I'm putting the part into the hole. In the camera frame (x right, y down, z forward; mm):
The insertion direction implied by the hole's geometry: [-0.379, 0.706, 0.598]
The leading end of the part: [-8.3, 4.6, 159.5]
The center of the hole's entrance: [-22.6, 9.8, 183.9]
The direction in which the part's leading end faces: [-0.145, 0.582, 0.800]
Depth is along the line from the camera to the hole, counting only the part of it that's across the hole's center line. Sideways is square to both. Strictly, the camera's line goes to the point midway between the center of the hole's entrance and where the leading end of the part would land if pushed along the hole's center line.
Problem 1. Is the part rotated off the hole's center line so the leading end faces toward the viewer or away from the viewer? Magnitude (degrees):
17° away
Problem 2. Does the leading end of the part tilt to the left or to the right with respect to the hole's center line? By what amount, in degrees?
10° right
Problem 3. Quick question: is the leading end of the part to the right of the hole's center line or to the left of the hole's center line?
right
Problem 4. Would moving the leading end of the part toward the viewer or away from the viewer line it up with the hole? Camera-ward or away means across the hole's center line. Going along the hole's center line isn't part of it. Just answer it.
away
